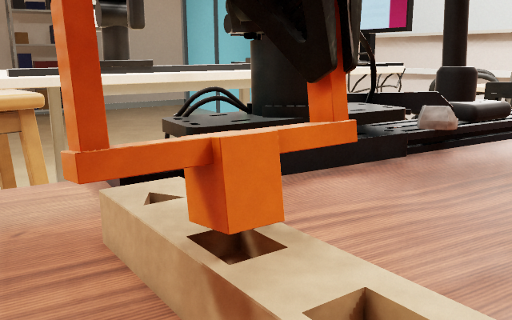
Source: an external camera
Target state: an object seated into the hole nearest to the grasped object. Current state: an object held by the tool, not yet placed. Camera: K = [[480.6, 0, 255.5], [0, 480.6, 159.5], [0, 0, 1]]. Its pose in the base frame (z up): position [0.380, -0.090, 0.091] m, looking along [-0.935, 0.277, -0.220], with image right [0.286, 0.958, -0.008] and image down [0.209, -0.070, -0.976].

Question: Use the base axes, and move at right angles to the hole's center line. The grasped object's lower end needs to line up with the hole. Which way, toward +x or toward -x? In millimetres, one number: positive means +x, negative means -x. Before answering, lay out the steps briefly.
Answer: Move to the right ≈ -0.1 mm, along [0.24, 0.97, 0.00]
Move away from the viewer ≈ -1.6 mm, along [-0.97, 0.24, 0.00]
x: -0.1 × 0.24 + -1.6 × -0.97 = 1.5 mm
=> 1.5
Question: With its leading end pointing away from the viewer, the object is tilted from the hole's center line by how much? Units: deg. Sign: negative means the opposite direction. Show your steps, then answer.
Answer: If it were straight, the object would be seen about 70° from end-on
It's seen about 77° from end-on
Its back end leans 77 - 70 = 7° away from the viewer, so its leading end points toward the viewer
=> -7
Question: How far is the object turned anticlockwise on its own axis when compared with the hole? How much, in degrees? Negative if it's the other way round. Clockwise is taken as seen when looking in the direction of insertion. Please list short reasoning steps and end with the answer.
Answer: Across its leading end, its midline runs from (207, 227) to (261, 215)
Matched to the hole, that would run from (207, 228) to (261, 215)
So it's rolled about 1° clockwise
=> -1
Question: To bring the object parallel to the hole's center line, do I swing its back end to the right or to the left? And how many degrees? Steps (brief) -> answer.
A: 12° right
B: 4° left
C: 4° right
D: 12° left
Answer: Leading end at (235, 221)
50 mm back along its center line: (222, 75)
If it were straight, that would be at (232, 74)
The difference has a component of 11.0 px to the left
At about 3.05 px/mm, that's 11.0 / 3.05 = 3.6 mm
Its back end leans asin(3.6 / 50) = 4° that way, so its leading end points to the right
=> C
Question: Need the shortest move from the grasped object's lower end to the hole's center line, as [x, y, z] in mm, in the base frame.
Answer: [1.5, -0.5, 0.0]
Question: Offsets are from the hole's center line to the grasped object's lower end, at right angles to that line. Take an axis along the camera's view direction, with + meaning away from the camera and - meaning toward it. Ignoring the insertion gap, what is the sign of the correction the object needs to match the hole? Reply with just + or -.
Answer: -
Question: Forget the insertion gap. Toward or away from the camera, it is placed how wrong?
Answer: Too far away from the camera
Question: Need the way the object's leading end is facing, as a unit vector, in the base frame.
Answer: [0.13, 0.04, -0.99]
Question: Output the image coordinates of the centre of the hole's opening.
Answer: (235, 241)
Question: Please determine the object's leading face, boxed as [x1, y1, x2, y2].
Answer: [188, 210, 285, 235]
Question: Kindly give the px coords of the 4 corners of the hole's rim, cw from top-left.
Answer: (185, 236), (240, 222), (288, 247), (229, 265)
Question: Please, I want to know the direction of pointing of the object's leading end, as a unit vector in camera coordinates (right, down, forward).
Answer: [0.08, 0.99, 0.11]
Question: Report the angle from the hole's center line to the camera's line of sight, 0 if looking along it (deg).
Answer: 68°
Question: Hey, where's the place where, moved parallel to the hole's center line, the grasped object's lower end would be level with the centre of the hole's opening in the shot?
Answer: (235, 239)
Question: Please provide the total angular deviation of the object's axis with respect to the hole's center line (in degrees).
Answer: 8°
